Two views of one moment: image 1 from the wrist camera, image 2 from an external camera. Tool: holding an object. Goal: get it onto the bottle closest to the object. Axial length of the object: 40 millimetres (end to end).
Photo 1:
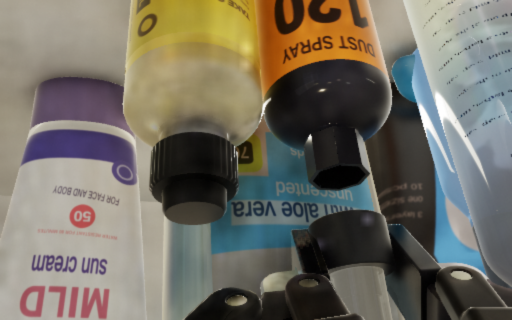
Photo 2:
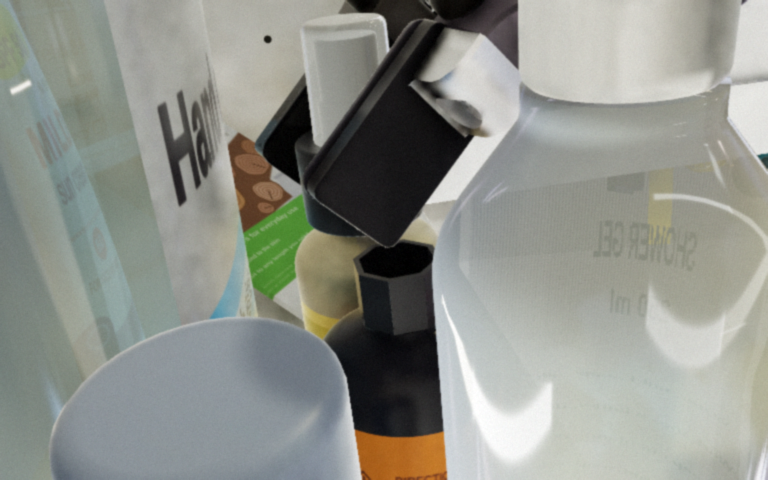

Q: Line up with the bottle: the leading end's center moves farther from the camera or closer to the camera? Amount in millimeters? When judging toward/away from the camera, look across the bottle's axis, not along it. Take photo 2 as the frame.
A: farther, 3.6 mm
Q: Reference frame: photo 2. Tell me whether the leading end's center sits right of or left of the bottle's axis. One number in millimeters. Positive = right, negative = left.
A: -5.7
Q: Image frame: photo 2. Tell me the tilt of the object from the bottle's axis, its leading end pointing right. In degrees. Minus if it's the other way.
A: 0
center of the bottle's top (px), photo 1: (339, 177)
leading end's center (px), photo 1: (346, 224)
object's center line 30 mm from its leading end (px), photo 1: (362, 315)
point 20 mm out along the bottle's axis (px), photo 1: (349, 233)
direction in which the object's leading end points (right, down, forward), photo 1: [-0.08, -0.87, 0.49]
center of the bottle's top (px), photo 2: (396, 259)
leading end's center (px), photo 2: (365, 211)
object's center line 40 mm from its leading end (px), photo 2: (342, 20)
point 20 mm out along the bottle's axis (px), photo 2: (388, 177)
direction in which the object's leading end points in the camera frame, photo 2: [0.10, 0.89, 0.44]
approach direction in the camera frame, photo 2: [0.10, 0.90, 0.43]
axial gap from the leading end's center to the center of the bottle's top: 14.2 mm
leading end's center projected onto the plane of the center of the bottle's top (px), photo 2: (372, 269)
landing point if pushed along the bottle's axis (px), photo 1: (339, 186)
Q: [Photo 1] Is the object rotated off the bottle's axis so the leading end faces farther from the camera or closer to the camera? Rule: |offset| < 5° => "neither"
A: neither
